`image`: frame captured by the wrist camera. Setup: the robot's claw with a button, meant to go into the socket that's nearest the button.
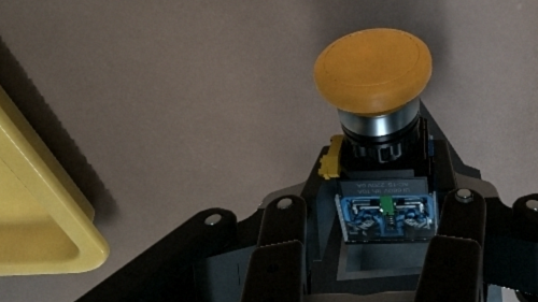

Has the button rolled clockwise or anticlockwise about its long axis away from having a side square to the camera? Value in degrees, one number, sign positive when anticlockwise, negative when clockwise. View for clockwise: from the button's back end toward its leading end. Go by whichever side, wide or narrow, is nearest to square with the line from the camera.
-10.3
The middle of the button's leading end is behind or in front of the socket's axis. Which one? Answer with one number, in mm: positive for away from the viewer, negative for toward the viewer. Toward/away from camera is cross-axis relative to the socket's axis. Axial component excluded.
3
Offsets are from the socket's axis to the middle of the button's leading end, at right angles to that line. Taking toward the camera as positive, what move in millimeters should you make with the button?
3 mm
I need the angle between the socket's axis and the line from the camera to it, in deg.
31.0°
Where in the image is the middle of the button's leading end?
x=393, y=209
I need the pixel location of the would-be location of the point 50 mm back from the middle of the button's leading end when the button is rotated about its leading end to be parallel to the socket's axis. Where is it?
x=369, y=126
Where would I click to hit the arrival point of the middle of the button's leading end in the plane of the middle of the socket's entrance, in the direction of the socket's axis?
x=396, y=217
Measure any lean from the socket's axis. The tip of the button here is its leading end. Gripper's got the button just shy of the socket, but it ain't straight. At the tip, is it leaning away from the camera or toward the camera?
Toward
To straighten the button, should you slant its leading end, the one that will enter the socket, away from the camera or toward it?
away
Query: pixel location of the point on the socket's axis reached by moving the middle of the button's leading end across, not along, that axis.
x=396, y=216
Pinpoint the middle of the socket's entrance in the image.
x=398, y=224
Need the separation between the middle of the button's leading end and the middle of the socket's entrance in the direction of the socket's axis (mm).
5 mm
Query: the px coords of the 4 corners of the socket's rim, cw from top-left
x=354, y=192, x=444, y=183, x=452, y=263, x=345, y=272
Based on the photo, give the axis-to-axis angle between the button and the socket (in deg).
6.1°
